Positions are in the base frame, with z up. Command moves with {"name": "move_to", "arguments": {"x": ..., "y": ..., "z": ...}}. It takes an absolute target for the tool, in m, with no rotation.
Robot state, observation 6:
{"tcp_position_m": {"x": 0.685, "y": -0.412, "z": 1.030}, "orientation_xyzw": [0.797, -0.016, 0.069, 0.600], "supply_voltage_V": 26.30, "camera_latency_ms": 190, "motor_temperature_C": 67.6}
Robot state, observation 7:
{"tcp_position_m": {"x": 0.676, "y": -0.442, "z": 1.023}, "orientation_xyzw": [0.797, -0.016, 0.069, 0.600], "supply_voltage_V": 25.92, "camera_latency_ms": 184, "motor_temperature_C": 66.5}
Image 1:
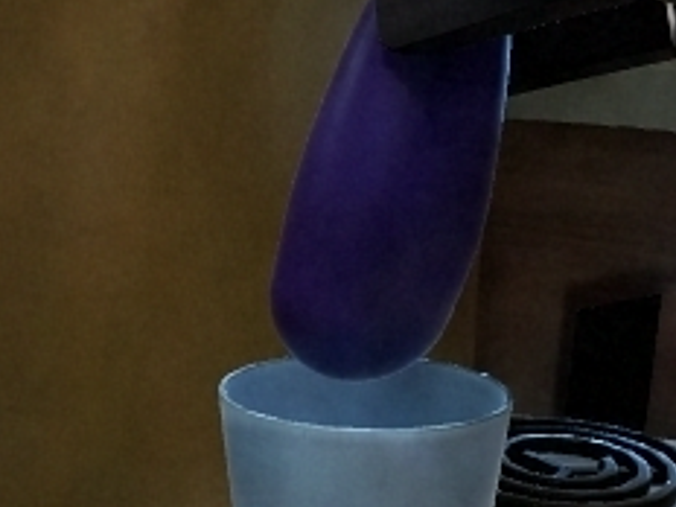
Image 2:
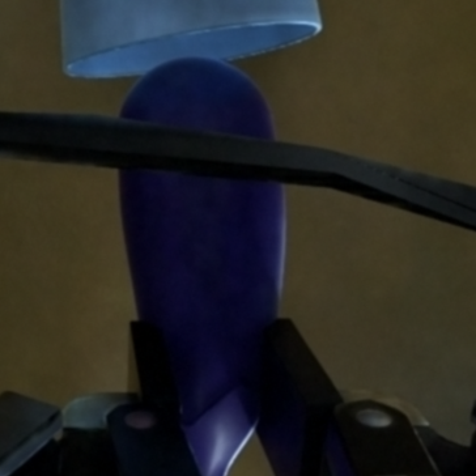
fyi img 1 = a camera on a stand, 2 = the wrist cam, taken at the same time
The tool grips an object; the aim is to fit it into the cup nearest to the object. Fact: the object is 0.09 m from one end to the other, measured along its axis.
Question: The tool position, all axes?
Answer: {"x": 0.676, "y": -0.442, "z": 1.023}

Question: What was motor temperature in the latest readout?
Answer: 66.5 C

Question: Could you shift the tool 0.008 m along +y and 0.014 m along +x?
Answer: {"name": "move_to", "arguments": {"x": 0.690, "y": -0.434, "z": 1.023}}
